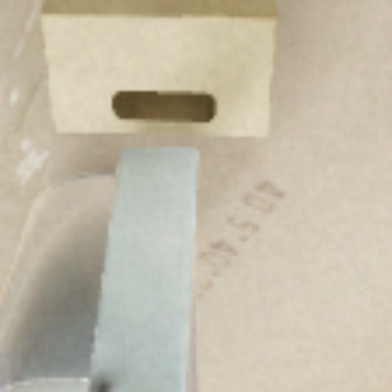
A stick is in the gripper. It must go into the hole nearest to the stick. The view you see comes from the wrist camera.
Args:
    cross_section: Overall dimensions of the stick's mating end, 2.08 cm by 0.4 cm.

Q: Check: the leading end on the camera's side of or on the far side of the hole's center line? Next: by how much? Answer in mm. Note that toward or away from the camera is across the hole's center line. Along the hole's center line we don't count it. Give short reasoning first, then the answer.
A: Leading end at [158, 151], hole at [164, 106]
Gap along the axis ≈ 1.5 mm
Pushed straight in, it lands at [159, 148]
Its miss has a component of 41.7 px away from the camera
Scale that way ≈ 3.05 px/mm
Offset = 41.7 / 3.05 = 13.7 mm
Final answer: 13.7 mm to the far side
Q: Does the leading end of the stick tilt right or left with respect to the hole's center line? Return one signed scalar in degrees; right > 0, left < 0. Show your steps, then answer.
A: Leading end at [158, 151]
50 mm back along its center line: [142, 302]
If it were straight, that would be at [143, 298]
The difference has a component of 0.4 px left
At about 4.52 px/mm, that's 0.4 / 4.52 = 0.1 mm
Its tail end leans asin(0.1 / 50) = 0° that way
Final answer: 0
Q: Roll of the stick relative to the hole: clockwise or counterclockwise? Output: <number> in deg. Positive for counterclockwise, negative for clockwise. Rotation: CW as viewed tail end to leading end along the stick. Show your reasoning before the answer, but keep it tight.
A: Across its leading end, its midline runs from [120, 153] to [197, 150]
Matched to the hole, that would run from [119, 150] to [197, 153]
So it's rolled about 6° counterclockwise
Final answer: +6
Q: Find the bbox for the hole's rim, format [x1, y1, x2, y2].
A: [111, 90, 216, 122]
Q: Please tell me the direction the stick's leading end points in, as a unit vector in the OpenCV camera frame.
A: [0.05, -0.74, 0.68]
